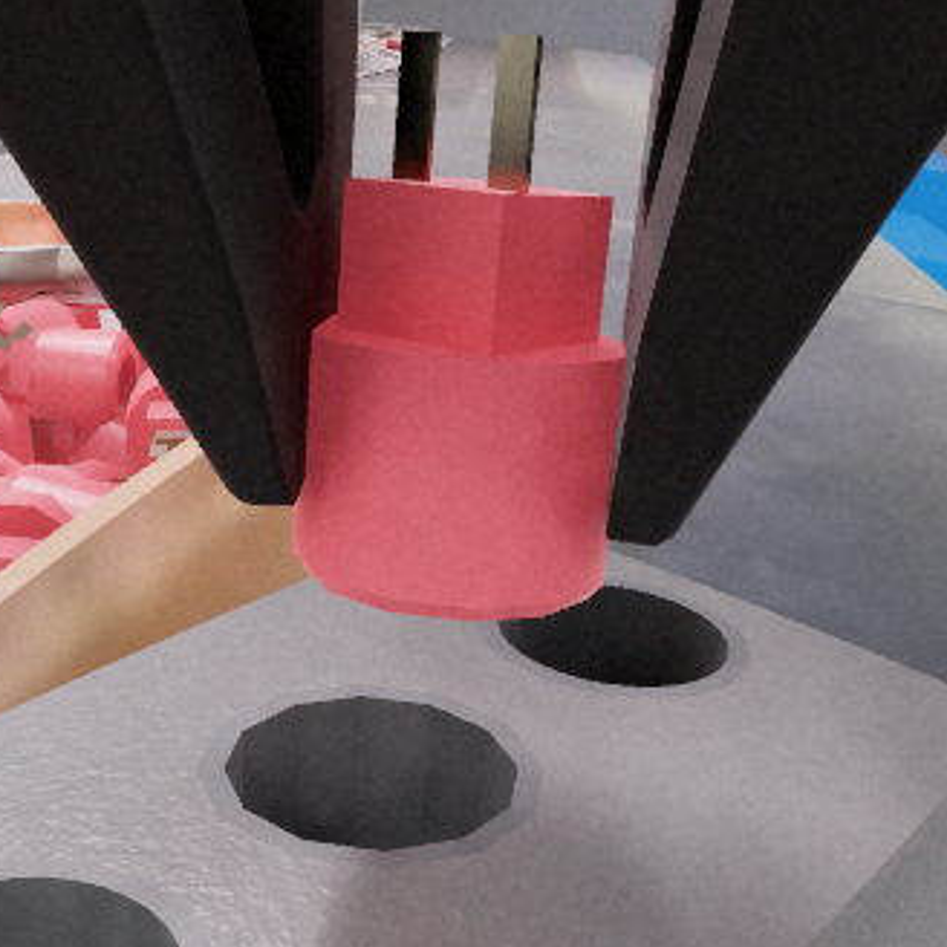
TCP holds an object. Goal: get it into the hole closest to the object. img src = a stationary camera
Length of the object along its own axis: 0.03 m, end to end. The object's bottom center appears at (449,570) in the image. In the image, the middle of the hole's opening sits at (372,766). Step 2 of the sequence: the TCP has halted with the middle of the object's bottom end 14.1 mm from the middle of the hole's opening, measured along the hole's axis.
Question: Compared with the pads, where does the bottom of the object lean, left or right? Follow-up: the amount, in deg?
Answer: Right, 0.2 degrees
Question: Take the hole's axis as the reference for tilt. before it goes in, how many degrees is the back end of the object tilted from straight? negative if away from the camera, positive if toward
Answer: -4.7°
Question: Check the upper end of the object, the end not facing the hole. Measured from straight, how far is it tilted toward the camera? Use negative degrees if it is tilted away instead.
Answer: -4.7°
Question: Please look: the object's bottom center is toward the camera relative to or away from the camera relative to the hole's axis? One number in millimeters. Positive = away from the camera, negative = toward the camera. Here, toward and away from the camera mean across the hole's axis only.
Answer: -1.5
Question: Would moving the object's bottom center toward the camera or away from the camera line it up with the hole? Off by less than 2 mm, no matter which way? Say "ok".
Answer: ok
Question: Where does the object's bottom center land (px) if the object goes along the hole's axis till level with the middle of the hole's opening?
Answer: (432,783)
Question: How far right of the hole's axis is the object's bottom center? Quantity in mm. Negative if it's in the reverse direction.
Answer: 3.7
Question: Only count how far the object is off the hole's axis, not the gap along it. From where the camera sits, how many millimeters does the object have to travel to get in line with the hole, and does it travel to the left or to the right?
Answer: 3.7 mm, to the left
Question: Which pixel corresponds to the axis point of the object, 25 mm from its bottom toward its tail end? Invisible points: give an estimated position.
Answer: (487,120)
